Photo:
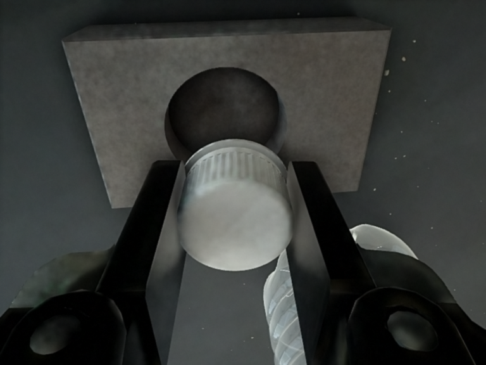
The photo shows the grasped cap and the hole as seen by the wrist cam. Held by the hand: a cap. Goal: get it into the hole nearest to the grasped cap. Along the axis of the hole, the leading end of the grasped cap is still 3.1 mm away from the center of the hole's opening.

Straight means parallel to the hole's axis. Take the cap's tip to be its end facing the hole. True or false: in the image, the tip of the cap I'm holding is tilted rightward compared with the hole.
True
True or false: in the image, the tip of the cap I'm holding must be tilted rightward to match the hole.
False
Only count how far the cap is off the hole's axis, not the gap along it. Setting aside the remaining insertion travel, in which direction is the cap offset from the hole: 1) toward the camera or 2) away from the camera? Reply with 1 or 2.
2
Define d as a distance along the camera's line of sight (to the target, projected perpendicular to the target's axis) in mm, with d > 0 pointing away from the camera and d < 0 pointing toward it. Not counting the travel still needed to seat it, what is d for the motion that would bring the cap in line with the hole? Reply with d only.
-14
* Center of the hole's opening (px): (226, 129)
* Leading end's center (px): (234, 187)
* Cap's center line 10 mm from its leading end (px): (235, 212)
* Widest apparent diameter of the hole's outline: 123 px
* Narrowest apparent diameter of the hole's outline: 113 px
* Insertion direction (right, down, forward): [-0.10, -0.55, 0.83]
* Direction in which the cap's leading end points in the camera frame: [-0.02, -0.55, 0.83]
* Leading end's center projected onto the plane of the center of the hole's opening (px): (233, 180)
